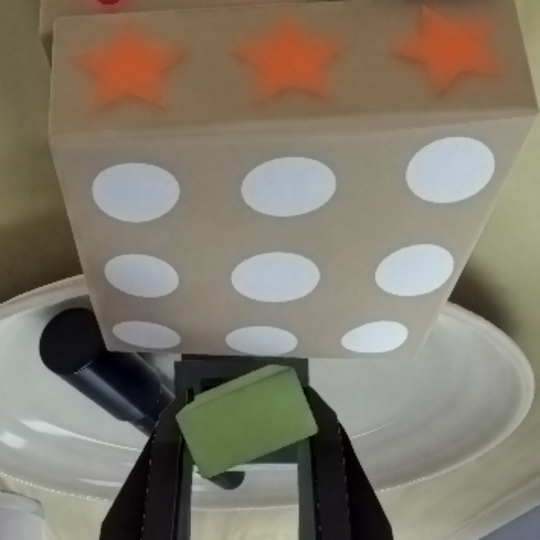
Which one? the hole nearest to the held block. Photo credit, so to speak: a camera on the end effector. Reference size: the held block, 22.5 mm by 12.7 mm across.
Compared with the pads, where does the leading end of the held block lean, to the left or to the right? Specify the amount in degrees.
left, 1.7°

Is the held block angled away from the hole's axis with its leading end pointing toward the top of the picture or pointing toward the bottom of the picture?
up
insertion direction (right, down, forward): [0.03, 0.07, 1.00]

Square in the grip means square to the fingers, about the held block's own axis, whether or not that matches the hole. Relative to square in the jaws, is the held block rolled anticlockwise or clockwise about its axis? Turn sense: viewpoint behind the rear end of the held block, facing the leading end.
anticlockwise
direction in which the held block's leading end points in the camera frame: [0.01, -0.14, 0.99]
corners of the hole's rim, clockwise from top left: (200, 378), (286, 376), (287, 425), (200, 427)

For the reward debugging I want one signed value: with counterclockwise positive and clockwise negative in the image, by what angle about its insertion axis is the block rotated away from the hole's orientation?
21.5°

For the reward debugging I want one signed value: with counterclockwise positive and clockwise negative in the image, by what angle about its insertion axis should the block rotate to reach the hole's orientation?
-21.5°
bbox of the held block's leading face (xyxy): [194, 363, 289, 439]

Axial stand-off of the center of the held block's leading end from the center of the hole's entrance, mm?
Unclear when looking along the axis: about 0 to 10 mm. A side view would help.
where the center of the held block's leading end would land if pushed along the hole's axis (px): (242, 403)
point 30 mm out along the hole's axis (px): (244, 382)
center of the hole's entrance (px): (243, 401)
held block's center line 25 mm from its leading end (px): (243, 407)
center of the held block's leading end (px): (242, 401)
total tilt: 11.9°
